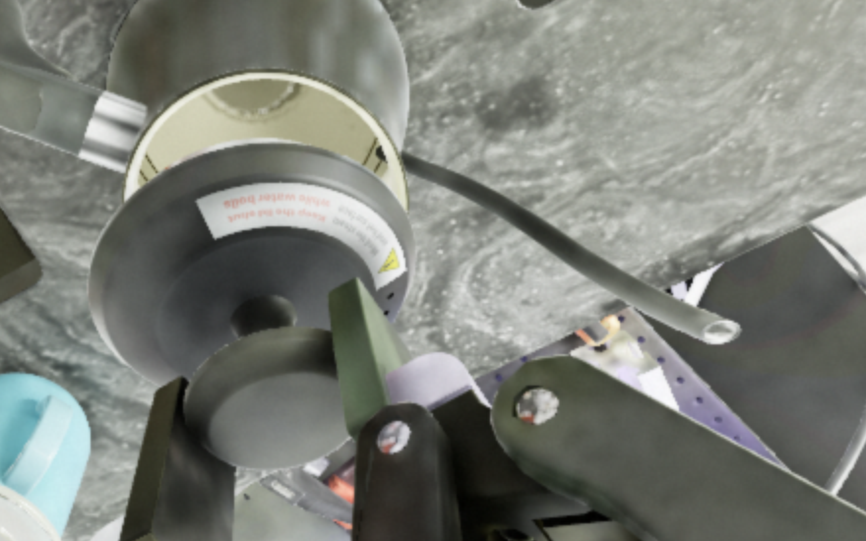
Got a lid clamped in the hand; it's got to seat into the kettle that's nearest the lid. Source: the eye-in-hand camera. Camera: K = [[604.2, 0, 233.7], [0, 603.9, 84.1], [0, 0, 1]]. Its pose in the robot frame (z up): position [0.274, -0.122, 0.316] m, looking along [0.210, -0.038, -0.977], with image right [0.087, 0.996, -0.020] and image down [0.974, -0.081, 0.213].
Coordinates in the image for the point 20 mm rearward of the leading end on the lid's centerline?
(261, 309)

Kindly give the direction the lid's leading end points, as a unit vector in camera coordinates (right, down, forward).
[-0.13, -0.46, 0.88]

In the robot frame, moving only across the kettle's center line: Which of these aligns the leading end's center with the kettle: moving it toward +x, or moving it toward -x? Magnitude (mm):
4 mm -x

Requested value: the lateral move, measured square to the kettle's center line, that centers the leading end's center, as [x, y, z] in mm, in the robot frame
[-4.0, 4.9, 0.0]

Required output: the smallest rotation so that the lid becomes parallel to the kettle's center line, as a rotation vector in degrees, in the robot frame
[7, -16, 0]

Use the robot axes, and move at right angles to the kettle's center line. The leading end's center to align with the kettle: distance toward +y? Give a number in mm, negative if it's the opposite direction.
5

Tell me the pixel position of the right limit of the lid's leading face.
(377, 232)

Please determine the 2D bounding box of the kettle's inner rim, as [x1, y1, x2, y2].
[130, 79, 400, 330]

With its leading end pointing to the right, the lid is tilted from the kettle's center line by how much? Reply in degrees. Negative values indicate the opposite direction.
-8

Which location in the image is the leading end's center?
(248, 248)

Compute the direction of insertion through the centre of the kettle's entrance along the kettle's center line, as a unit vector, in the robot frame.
[0.00, 0.00, -1.00]

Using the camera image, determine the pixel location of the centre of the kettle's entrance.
(264, 210)

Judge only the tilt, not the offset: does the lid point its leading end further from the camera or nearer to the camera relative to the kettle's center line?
Nearer

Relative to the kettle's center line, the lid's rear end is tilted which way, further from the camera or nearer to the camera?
Further

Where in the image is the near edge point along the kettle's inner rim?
(260, 78)

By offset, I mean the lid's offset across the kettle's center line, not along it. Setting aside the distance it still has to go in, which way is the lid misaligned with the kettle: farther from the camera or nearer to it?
Farther

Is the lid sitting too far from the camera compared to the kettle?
Yes

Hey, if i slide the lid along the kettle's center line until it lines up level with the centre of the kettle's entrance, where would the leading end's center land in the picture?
(248, 225)
